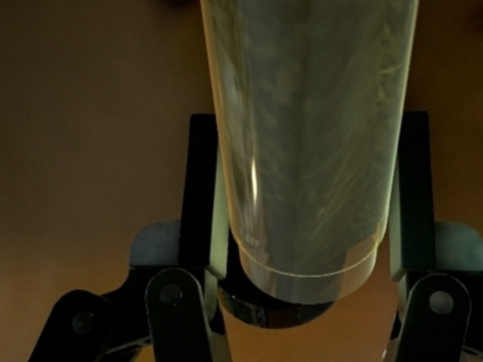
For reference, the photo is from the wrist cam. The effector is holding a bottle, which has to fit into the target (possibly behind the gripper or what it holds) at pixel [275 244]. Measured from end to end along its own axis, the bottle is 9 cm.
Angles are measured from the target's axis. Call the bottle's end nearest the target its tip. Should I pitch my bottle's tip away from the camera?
Yes.
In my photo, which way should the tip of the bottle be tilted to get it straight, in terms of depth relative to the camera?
Away from the camera
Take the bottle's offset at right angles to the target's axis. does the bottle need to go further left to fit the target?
yes
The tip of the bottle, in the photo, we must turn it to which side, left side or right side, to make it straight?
right
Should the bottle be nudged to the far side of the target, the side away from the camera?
Yes
